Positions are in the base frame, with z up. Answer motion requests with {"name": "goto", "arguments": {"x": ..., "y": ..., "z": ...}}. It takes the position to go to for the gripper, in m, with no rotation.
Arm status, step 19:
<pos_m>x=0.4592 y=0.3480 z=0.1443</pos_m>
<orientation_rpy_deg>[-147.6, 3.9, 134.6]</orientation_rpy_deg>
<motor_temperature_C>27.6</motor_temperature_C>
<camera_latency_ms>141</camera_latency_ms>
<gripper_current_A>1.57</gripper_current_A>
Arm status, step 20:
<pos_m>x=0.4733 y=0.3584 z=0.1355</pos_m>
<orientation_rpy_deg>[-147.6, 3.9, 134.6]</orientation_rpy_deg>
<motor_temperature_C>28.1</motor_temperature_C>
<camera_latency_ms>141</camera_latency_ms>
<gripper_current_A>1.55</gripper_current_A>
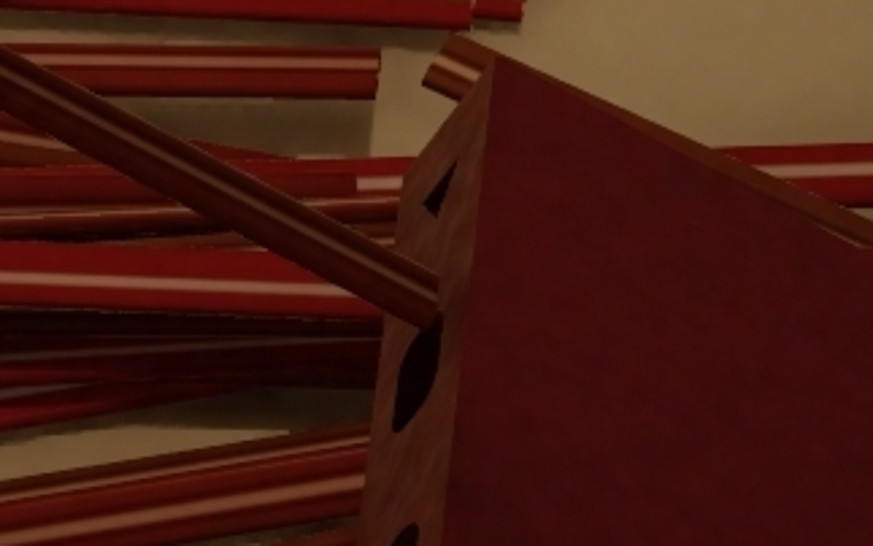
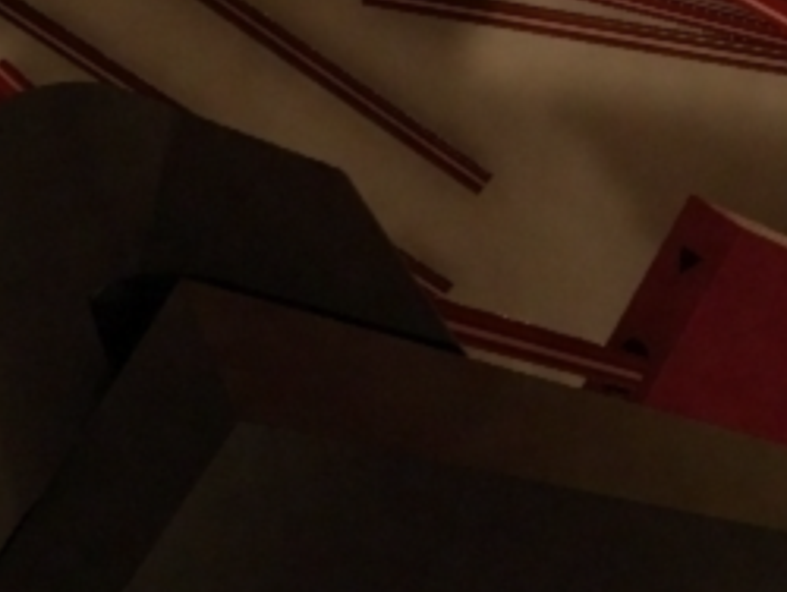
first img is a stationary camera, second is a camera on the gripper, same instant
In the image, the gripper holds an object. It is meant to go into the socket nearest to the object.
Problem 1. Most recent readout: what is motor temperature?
28.1 C
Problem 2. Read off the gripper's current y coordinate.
0.3584 m
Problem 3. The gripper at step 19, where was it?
x=0.4592 y=0.3480 z=0.1443
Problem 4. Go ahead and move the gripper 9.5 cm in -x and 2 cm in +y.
{"name": "goto", "arguments": {"x": 0.3783, "y": 0.3784, "z": 0.1355}}
